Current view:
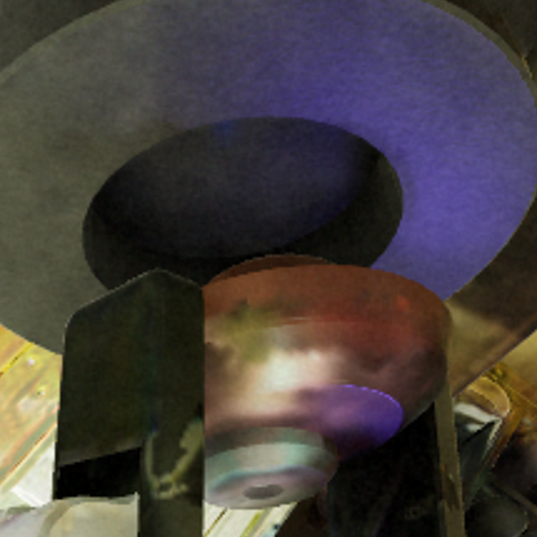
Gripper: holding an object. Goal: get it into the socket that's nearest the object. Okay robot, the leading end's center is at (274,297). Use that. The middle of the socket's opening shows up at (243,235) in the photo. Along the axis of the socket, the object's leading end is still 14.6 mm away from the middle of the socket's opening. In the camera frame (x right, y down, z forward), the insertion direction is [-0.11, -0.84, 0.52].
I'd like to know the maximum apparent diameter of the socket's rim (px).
325

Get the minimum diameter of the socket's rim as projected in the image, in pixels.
200

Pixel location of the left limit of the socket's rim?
(87,264)

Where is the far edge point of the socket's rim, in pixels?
(259,318)

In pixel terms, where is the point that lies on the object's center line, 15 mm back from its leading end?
(287,385)

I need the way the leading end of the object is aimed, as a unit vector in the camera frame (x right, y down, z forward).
[-0.09, -0.85, 0.52]

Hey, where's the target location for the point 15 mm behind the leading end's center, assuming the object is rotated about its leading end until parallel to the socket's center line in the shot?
(290,384)

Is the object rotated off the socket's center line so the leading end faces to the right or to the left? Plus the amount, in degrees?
1.3 deg right

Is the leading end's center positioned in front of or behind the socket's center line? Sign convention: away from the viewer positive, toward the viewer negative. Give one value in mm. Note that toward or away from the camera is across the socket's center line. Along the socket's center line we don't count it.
-2.8

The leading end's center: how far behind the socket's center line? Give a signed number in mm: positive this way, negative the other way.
-2.8
